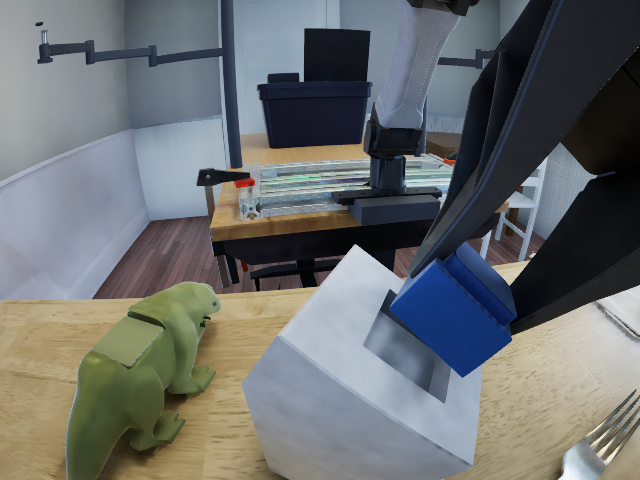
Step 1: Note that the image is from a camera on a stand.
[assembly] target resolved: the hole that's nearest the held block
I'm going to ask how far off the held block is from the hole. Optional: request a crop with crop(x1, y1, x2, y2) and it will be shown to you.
crop(320, 240, 550, 470)
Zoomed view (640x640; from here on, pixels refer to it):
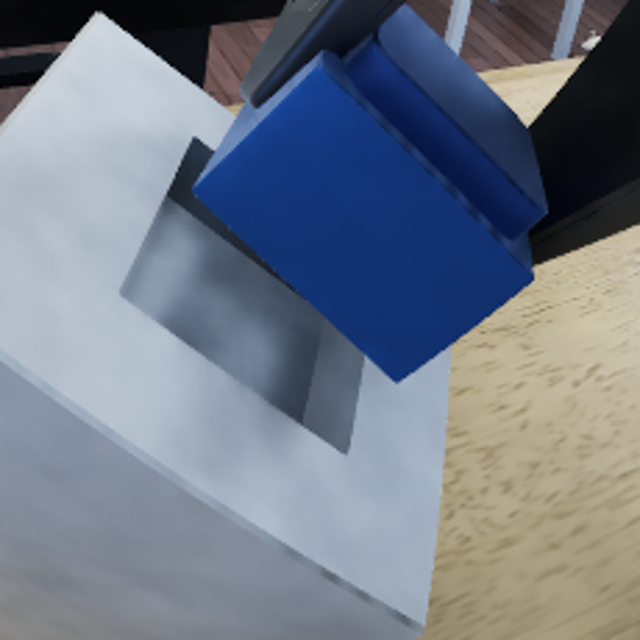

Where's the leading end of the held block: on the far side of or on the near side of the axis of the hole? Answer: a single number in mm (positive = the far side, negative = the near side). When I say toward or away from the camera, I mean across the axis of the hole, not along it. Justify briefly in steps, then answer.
Leading end at (318, 225), hole at (267, 284)
Gap along the axis ≈ 7.5 mm
Pushed straight in, it lands at (279, 259)
Its miss has a component of 25.2 px to the far side
Scale that way ≈ 4.66 px/mm
Offset = 25.2 / 4.66 = 5.4 mm
Final answer: 5.4

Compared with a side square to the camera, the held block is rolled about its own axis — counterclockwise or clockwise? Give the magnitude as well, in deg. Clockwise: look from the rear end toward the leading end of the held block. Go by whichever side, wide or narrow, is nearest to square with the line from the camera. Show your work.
Across its leading end, its midline runs from (224, 135) to (406, 309)
Square to the camera, that would run from (234, 126) to (401, 324)
So it's rolled about 15° counterclockwise
Final answer: counterclockwise, 15°

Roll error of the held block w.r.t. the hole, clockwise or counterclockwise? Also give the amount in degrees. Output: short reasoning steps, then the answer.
Across its leading end, its midline runs from (224, 135) to (406, 309)
Matched to the hole, that would run from (221, 142) to (406, 300)
So it's rolled about 7° clockwise
Final answer: clockwise, 7°
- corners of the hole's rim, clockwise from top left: (193, 134), (375, 275), (347, 457), (117, 293)
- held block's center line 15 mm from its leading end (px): (408, 143)
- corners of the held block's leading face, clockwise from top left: (250, 92), (412, 247), (396, 386), (189, 192)
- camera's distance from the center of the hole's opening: 10.9 cm
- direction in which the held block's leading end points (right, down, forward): [-0.54, 0.71, 0.46]
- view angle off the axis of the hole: 55°
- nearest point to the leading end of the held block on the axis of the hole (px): (308, 249)
